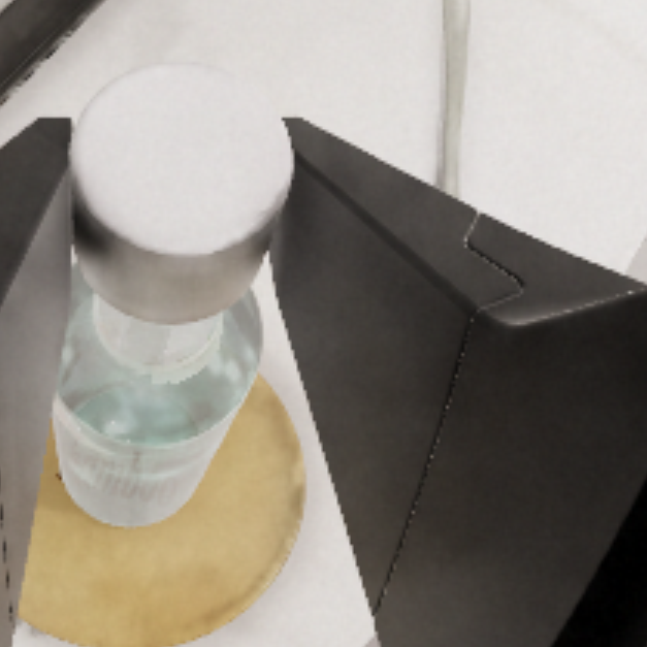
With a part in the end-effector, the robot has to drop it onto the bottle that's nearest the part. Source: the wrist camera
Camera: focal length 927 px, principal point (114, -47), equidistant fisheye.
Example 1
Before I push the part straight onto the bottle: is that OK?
Not yet. Move the part 3 mm farther from the camera. Then guide it straight on.
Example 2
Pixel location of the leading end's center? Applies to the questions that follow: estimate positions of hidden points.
(169, 234)
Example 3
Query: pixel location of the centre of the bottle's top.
(166, 267)
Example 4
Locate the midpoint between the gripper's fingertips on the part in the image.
(152, 161)
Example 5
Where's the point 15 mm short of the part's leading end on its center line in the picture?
(178, 177)
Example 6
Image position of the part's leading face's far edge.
(184, 152)
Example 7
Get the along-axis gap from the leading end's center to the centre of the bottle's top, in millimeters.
17
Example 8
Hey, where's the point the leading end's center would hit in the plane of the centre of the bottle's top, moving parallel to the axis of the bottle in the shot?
(160, 287)
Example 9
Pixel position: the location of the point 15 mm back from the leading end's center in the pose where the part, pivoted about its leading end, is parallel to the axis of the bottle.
(179, 174)
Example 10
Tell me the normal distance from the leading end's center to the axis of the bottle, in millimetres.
3
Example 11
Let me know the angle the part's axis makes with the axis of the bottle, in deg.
1
